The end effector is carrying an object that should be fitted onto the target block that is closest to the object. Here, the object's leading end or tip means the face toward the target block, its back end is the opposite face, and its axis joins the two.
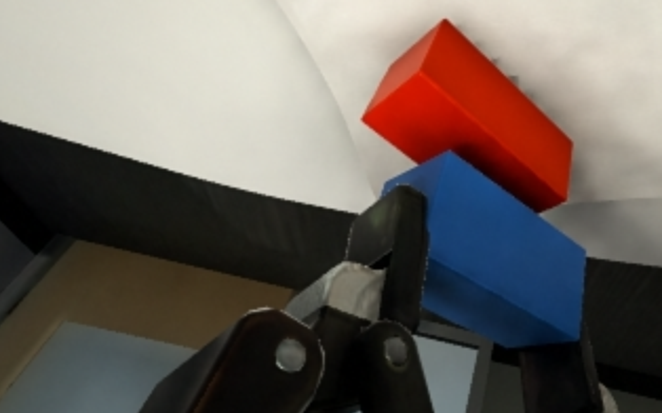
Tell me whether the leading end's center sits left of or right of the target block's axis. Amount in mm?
Right, 10.7 mm
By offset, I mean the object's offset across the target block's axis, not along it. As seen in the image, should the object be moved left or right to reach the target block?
Left
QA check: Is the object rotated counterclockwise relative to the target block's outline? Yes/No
No
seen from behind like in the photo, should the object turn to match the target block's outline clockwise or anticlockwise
anticlockwise
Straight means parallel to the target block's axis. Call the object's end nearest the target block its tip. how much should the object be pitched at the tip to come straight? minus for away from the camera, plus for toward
-7°
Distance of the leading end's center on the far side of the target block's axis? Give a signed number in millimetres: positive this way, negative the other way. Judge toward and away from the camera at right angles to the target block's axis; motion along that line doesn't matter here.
11.2
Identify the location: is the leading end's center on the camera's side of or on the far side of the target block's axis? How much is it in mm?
Far side, 11.2 mm
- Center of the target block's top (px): (467, 163)
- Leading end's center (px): (490, 216)
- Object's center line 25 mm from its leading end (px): (474, 296)
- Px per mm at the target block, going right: 3.5
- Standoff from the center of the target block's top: 8.1 mm
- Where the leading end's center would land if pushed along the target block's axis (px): (495, 196)
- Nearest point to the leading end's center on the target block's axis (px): (461, 183)
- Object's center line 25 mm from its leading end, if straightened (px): (473, 290)
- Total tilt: 7°
